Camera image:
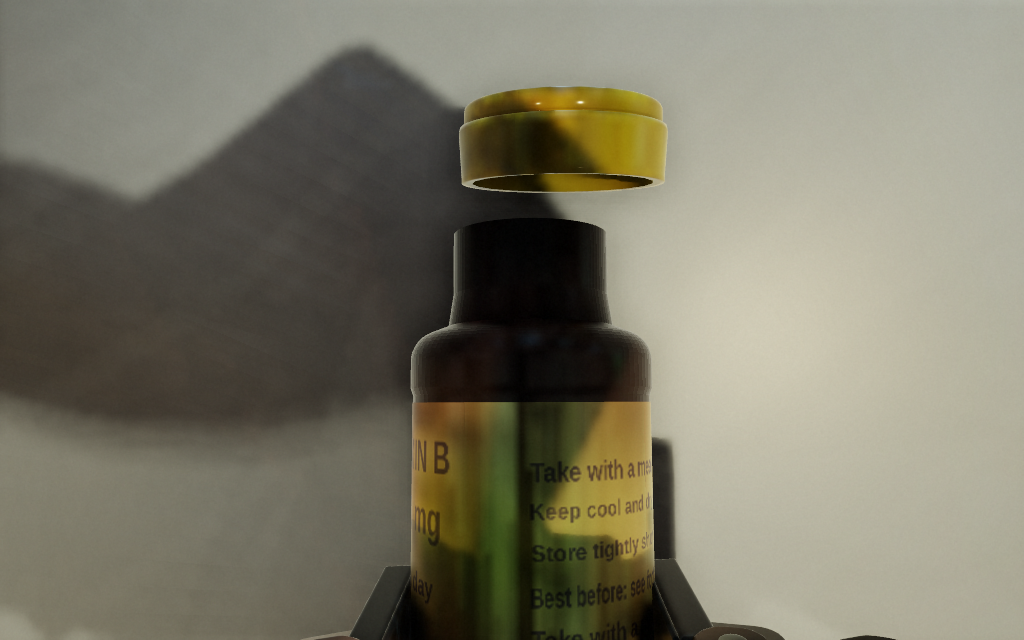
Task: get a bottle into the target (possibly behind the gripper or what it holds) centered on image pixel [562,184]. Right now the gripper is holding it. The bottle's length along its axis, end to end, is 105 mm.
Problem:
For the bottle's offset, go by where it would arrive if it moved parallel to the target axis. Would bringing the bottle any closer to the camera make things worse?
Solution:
No

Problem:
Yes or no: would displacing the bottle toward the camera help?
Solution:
Yes

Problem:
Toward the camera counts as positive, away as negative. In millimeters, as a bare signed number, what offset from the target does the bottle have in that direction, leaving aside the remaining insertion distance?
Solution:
-6

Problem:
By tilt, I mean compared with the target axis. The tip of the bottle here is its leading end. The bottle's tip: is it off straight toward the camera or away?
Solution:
Away, by 11°.

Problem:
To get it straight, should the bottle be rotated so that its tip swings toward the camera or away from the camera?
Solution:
Toward the camera

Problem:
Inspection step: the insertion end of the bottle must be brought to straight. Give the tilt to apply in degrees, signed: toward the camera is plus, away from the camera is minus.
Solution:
11°

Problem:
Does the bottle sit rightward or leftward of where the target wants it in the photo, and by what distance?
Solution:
Leftward, 7 mm

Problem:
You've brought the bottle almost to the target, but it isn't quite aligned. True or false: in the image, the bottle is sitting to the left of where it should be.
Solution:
True
